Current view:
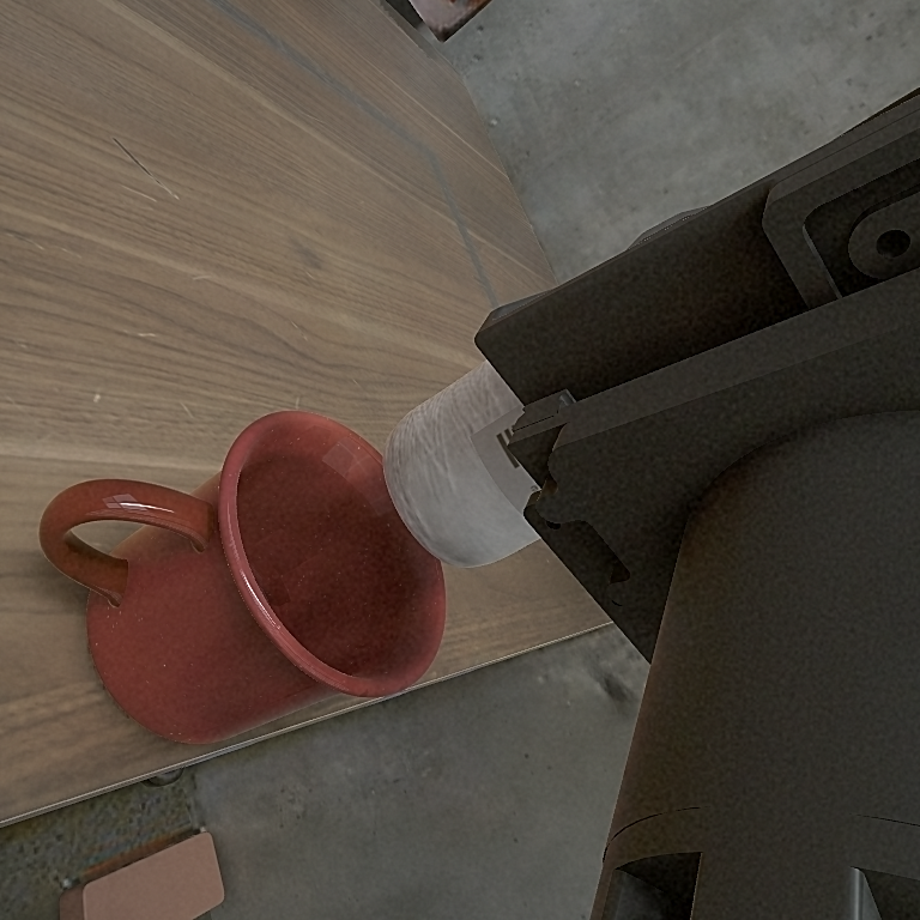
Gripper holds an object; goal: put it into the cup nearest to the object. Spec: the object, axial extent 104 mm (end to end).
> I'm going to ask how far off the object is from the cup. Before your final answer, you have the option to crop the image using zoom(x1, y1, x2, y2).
zoom(200, 260, 670, 730)
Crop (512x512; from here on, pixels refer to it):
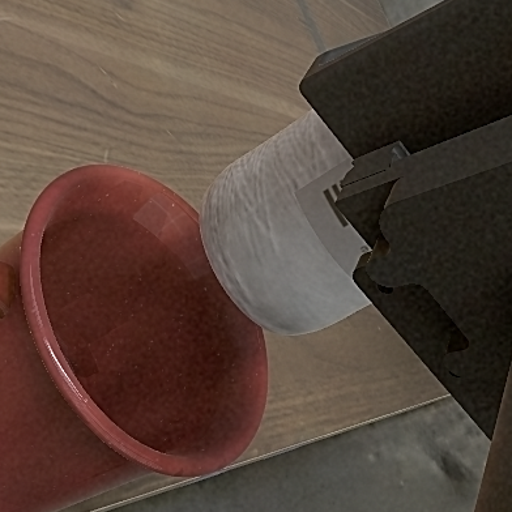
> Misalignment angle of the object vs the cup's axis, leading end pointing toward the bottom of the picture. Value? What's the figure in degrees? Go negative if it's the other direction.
1
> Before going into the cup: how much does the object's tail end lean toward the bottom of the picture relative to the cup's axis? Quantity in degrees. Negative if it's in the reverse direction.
-1
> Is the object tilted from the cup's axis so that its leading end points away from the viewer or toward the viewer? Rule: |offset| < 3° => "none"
Toward
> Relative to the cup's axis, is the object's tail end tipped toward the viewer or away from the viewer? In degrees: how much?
Away, 4°
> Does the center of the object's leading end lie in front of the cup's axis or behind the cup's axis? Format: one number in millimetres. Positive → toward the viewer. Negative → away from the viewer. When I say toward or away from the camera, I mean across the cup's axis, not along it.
-1
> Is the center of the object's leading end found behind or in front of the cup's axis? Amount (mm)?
Behind, 1 mm
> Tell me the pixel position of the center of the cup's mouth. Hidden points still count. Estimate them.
(165, 307)
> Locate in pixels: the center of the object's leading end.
(246, 263)
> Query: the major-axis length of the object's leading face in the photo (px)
155 px
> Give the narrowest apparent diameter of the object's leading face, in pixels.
69 px
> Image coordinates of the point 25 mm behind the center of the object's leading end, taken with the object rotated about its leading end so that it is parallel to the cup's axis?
(321, 222)
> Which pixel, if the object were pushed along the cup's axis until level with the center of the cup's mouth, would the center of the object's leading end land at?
(167, 307)
